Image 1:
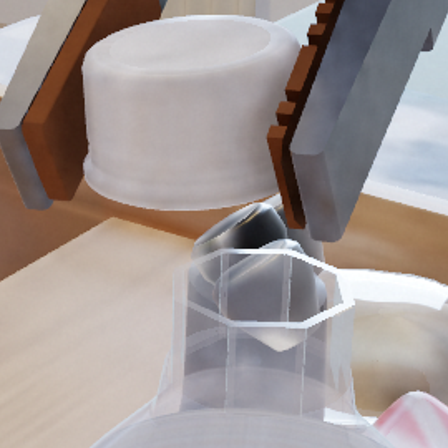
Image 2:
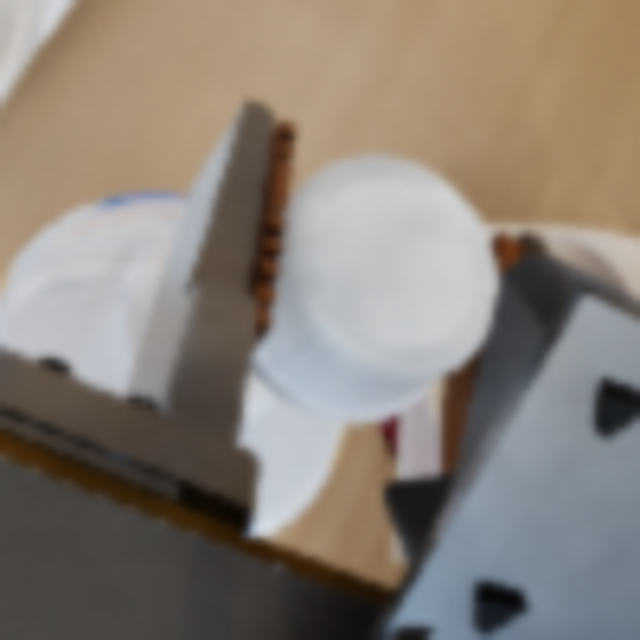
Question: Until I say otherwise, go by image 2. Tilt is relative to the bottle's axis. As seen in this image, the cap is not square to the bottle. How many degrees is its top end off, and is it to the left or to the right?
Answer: 6 degrees, to the right
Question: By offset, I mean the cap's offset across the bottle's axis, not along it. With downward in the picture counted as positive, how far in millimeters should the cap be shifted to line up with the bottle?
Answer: -5.0 mm
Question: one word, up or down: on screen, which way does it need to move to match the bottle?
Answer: up
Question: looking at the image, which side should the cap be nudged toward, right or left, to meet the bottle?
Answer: left
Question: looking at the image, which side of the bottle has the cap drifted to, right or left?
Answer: right
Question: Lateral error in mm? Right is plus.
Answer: 9.0 mm
